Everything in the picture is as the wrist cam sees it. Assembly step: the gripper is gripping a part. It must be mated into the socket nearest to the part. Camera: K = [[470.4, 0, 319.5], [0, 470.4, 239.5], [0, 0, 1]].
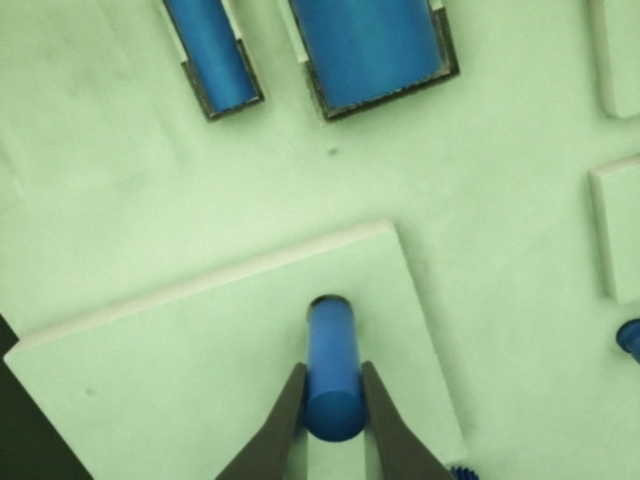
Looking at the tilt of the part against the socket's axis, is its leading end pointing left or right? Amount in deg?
1 degree left

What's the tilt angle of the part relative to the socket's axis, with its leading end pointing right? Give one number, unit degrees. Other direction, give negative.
-1

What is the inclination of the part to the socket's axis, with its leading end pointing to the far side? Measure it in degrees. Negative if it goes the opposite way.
5

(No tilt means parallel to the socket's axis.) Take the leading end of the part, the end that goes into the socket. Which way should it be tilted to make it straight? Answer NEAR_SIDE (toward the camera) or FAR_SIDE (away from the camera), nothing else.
NEAR_SIDE
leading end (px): [331, 319]
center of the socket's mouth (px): [330, 315]
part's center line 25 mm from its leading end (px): [333, 359]
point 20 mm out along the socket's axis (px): [331, 351]
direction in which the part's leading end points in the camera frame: [0.01, -0.31, 0.95]
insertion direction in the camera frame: [0.01, -0.39, 0.92]
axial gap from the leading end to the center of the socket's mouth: 1.9 mm
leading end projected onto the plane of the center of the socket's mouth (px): [331, 316]
